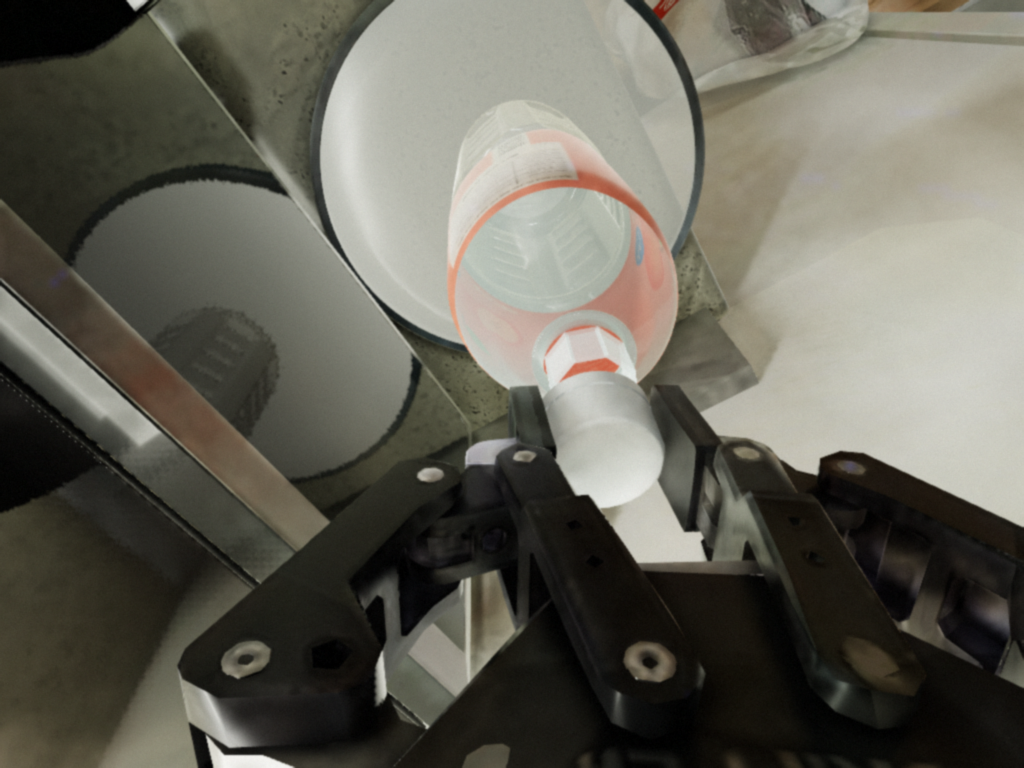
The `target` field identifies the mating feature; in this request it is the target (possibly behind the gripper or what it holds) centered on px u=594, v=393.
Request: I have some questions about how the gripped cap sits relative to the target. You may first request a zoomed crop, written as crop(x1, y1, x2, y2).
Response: crop(500, 320, 680, 500)
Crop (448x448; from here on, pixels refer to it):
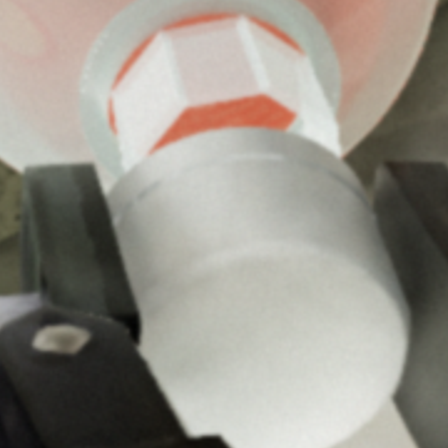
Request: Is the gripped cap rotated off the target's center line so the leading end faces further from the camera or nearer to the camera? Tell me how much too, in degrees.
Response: 6° nearer
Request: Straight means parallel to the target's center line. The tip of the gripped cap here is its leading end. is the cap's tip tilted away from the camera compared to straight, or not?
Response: no
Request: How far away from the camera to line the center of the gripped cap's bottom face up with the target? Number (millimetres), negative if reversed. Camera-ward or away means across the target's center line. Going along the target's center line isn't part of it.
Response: -2
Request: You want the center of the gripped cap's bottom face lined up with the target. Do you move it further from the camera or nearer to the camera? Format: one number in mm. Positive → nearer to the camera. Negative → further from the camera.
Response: 2
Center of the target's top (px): (235, 182)
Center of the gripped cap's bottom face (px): (228, 242)
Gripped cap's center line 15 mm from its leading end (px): (254, 334)
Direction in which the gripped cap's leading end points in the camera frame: [-0.07, -0.58, 0.81]
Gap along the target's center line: 9 mm
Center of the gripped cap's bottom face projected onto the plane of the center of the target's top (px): (217, 200)
